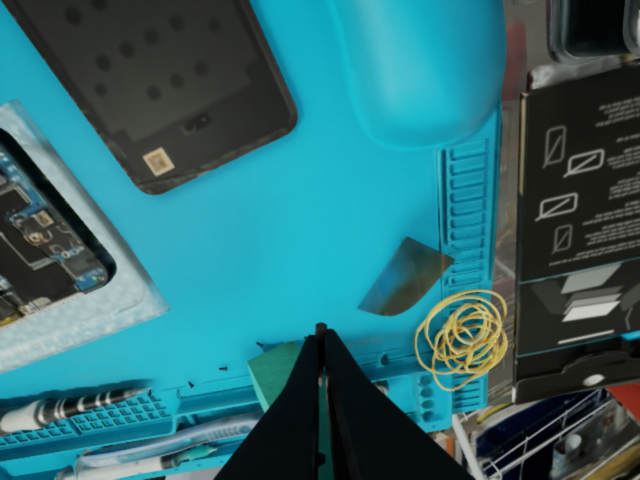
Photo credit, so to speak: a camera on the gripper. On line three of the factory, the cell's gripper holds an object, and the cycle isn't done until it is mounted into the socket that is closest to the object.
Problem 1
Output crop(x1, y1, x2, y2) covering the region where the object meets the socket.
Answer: crop(200, 260, 420, 480)
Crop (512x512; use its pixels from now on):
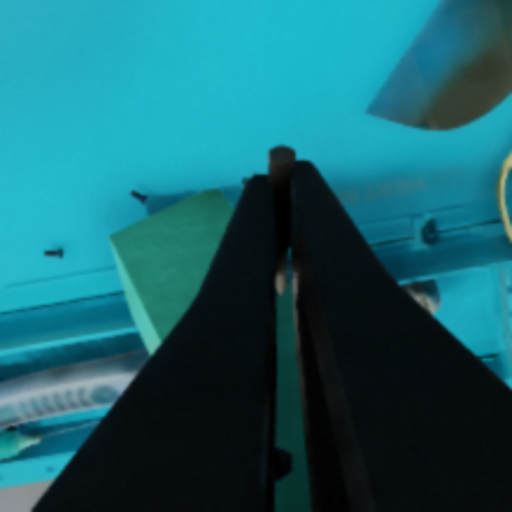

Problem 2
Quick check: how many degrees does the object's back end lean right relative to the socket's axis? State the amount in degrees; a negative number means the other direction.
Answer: 7

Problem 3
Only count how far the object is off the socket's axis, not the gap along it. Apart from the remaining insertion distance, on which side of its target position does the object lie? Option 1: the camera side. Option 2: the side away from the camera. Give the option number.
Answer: 2

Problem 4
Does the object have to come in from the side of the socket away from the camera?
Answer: Yes

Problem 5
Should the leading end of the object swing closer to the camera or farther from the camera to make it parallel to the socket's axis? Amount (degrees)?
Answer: 1° closer
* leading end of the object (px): [280, 292]
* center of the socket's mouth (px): [277, 463]
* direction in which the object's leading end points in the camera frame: [-0.01, 0.89, 0.45]
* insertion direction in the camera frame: [0.12, 0.89, 0.44]
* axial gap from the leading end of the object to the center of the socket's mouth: 32.9 mm
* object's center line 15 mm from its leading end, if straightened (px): [269, 220]
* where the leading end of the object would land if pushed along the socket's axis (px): [302, 424]
